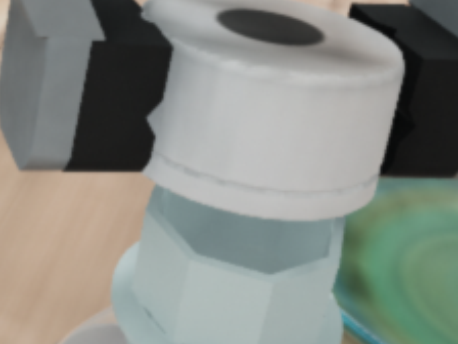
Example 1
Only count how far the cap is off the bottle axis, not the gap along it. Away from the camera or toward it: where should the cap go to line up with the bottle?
Away from it
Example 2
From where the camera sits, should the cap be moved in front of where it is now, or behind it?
behind
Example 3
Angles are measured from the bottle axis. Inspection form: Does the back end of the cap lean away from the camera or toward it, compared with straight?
The back end leans 12° away from the camera.
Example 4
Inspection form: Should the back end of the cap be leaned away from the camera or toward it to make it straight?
The back end should be leaned 12° toward the camera.
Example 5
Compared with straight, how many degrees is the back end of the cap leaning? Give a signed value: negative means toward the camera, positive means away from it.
+12°
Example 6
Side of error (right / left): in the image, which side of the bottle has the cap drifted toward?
Left
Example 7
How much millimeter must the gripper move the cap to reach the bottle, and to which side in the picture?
1.9 mm to the right
